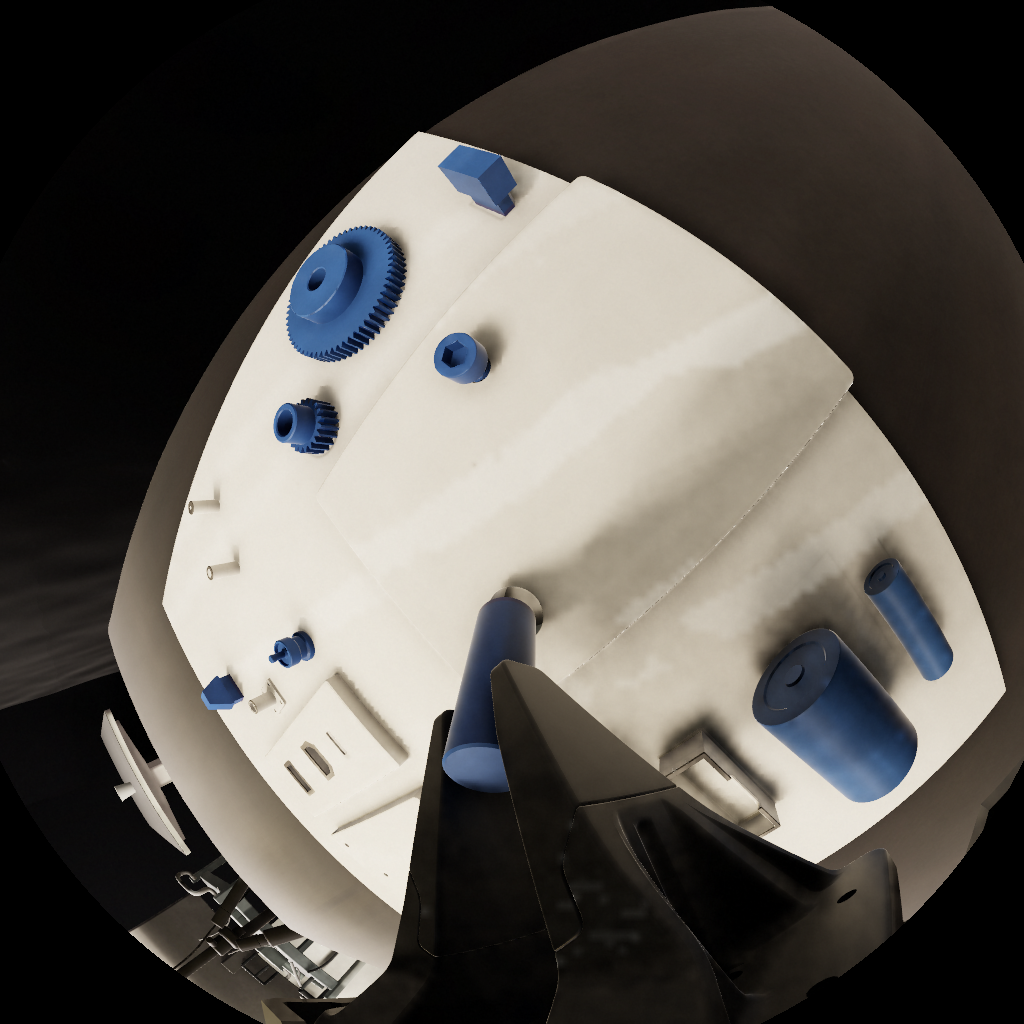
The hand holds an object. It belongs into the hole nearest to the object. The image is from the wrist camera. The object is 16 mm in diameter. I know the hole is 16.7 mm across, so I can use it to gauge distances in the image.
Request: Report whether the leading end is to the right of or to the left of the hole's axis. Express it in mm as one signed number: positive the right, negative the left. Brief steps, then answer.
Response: Leading end at (506, 621), hole at (514, 614)
Gap along the axis ≈ 7.1 mm
Pushed straight in, it lands at (514, 613)
Its miss has a component of 0.0 px to the right
Scale that way ≈ 3.29 px/mm
Offset = 0.0 / 3.29 = 0.0 mm
Answer: 0.0

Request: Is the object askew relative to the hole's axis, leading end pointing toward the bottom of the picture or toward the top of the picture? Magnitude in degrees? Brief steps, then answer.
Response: Leading end at (506, 621)
30 mm back along its center line: (496, 698)
If it were straight, that would be at (456, 665)
The difference has a component of 30.5 px toward the bottom of the picture
At about 4.11 px/mm, that's 30.5 / 4.11 = 7.4 mm
Its tail end leans asin(7.4 / 30) = 14° that way, so its leading end points toward the top of the picture
Answer: up, 14°

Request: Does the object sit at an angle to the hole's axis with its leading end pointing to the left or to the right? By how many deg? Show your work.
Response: Leading end at (506, 621)
30 mm back along its center line: (496, 698)
If it were straight, that would be at (456, 665)
The difference has a component of 35.8 px to the right
At about 4.49 px/mm, that's 35.8 / 4.49 = 8.0 mm
Its tail end leans asin(8.0 / 30) = 15° that way, so its leading end points to the left
Answer: left, 15°

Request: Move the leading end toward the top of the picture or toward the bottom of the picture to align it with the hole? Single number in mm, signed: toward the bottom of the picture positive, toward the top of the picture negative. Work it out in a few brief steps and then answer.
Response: Leading end at (506, 621), hole at (514, 614)
Gap along the axis ≈ 7.1 mm
Pushed straight in, it lands at (514, 613)
Its miss has a component of 1.3 px toward the top of the picture
Scale that way ≈ 3.24 px/mm
Offset = 1.3 / 3.24 = 0.4 mm
Answer: 0.4
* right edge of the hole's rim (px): (543, 617)
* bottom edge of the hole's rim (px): (514, 641)
